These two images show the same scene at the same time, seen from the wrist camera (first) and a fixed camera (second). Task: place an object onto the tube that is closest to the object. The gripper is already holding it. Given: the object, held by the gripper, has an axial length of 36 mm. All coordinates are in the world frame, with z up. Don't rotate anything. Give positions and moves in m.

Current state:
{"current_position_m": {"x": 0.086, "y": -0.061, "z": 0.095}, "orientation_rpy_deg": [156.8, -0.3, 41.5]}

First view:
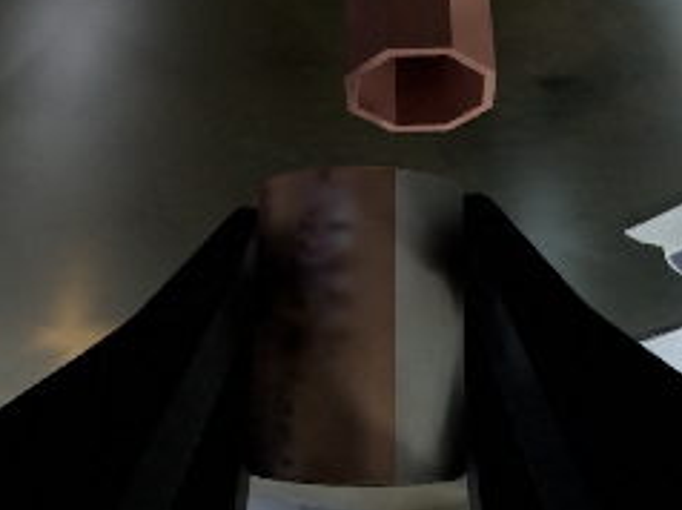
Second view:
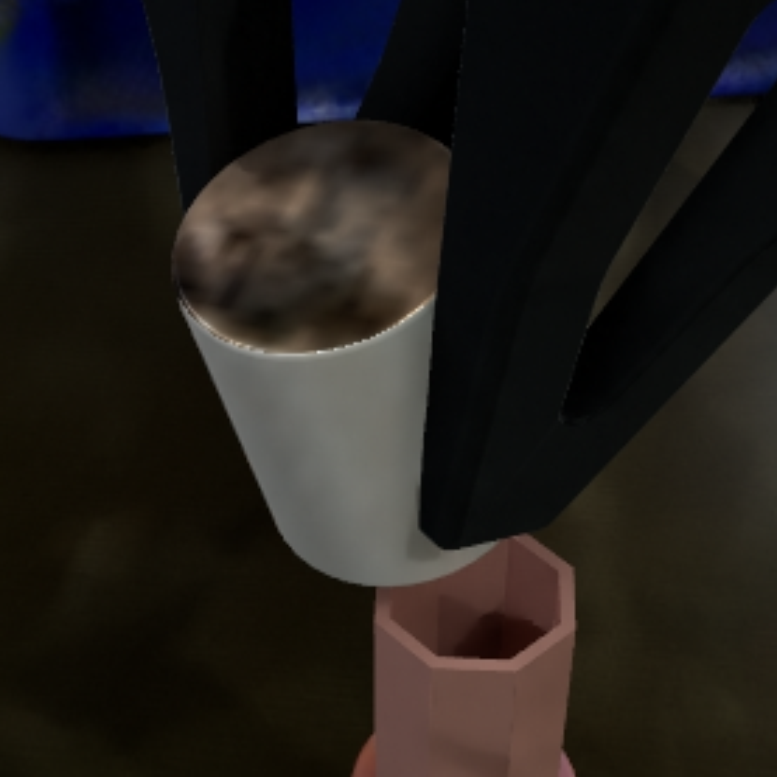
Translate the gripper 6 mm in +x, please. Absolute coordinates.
{"x": 0.092, "y": -0.061, "z": 0.095}

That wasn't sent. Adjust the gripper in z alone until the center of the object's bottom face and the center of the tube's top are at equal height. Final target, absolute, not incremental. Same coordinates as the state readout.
{"x": 0.086, "y": -0.061, "z": 0.082}

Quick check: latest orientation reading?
[156.8, -0.3, 41.5]
